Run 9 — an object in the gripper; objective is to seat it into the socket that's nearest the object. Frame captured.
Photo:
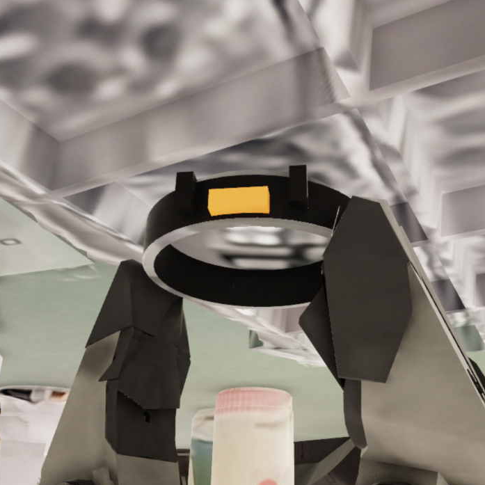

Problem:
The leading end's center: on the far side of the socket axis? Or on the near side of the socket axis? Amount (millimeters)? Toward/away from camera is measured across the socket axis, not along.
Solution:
near side, 7 mm
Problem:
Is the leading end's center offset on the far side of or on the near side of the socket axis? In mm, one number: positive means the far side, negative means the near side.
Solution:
-7
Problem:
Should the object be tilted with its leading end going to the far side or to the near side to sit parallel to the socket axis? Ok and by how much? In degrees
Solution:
0°
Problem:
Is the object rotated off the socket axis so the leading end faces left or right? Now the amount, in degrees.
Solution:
0°
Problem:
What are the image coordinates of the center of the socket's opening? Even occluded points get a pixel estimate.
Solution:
x=257, y=219
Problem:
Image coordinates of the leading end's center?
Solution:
x=258, y=222
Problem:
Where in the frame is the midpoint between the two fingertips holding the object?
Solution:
x=263, y=247
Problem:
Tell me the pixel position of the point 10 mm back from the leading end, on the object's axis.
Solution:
x=257, y=264
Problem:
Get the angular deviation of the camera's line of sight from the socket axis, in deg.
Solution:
62°
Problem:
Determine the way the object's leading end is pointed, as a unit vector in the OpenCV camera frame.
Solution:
[0.01, -0.91, 0.42]
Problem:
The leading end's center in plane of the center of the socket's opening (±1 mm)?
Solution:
no
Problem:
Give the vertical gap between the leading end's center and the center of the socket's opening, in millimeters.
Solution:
4 mm
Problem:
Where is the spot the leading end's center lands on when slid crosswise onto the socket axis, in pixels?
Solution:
x=257, y=235
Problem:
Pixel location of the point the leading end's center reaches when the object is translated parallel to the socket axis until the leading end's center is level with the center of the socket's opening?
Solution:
x=258, y=205
